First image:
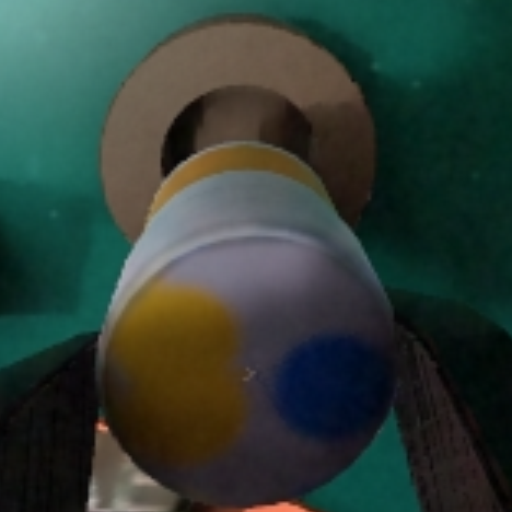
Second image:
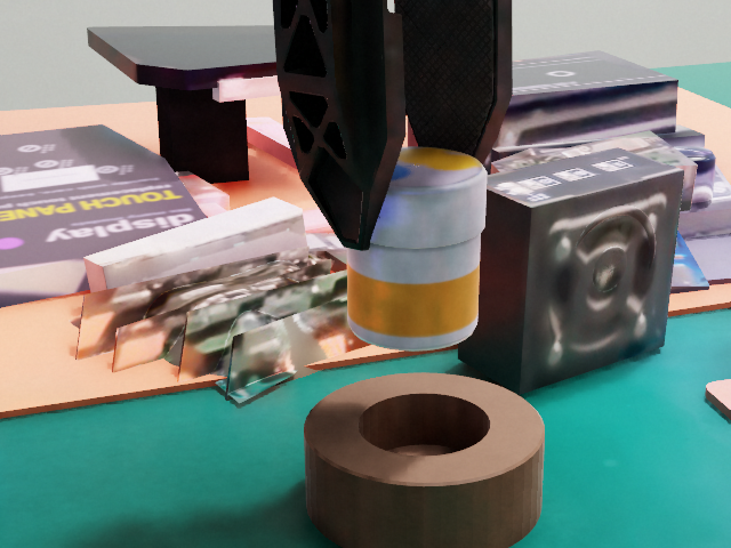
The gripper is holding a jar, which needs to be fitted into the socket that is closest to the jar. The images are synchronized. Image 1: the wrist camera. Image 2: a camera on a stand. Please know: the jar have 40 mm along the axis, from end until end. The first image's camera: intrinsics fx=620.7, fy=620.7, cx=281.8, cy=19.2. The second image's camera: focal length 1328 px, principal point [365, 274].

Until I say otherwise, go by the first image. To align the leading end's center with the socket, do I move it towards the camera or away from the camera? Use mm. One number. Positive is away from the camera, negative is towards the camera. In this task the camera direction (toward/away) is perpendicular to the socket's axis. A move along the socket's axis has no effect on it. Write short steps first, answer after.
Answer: The first image: leading end at [241, 227], socket at [240, 159]
The second image: leading end at [412, 324], socket at [423, 423]
Let g be the gap along the axis, d the offset away from the first image's camera, and s the offset to the right in the first image
s ≈ 0.0 mm
In the first image it looks 11.2 mm out along the axis: 0.31 g + 0.95 d = 11.2
In the second image it looks 23.3 mm out along the axis: 0.89 g + 0.3 d - 0.35 s = 23.3
Solving: g = 25.0 mm, d = 3.6 mm
Final answer: -3.6

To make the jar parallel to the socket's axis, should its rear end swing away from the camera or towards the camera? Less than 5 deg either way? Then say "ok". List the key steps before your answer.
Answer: If it were straight, the jar would be seen about 24° from end-on
It's seen about 23° from end-on
Its rear end leans 24 - 23 = 1° towards the camera, so its leading end points away from the camera
Final answer: ok
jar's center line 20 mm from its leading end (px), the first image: [242, 286]
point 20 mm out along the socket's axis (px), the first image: [241, 195]
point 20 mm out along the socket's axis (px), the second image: [424, 347]
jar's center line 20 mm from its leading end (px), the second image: [414, 245]
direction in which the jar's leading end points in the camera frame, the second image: [0.00, 0.93, 0.37]
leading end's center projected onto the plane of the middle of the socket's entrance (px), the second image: [412, 418]
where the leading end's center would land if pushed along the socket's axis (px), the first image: [240, 176]
